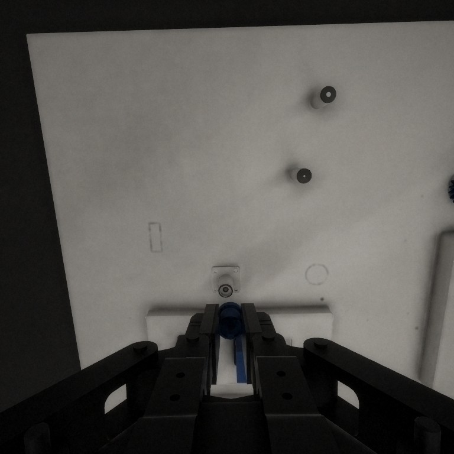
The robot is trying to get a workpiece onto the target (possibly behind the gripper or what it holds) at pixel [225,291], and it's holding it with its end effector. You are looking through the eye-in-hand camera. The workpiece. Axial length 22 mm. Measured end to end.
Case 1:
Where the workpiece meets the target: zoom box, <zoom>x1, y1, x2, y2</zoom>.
<zoom>170, 260, 270, 360</zoom>
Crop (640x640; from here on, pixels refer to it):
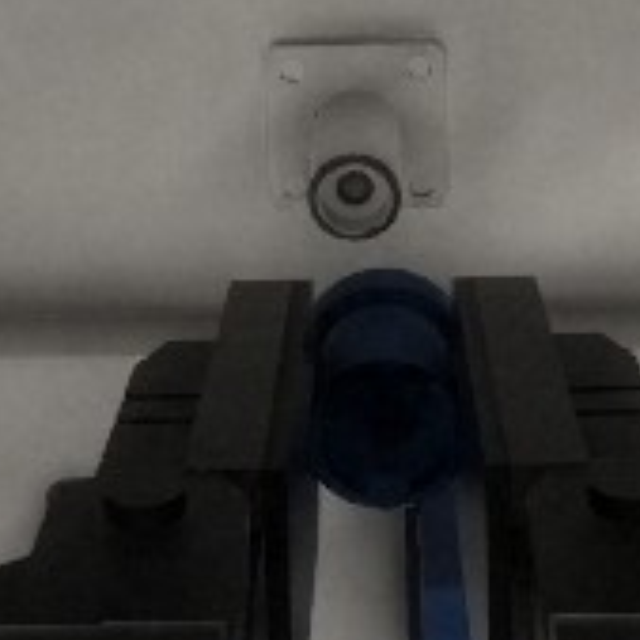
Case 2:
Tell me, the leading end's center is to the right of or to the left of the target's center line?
Right
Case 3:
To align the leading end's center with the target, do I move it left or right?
Left
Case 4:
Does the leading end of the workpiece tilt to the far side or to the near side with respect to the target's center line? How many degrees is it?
1° to the far side
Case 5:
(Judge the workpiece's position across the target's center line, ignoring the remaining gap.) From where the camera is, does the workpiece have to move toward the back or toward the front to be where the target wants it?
front
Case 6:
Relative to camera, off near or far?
Far
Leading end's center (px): [383, 340]
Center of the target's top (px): [354, 199]
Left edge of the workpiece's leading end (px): [301, 339]
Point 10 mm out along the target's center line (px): [353, 252]
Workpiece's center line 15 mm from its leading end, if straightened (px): [384, 439]
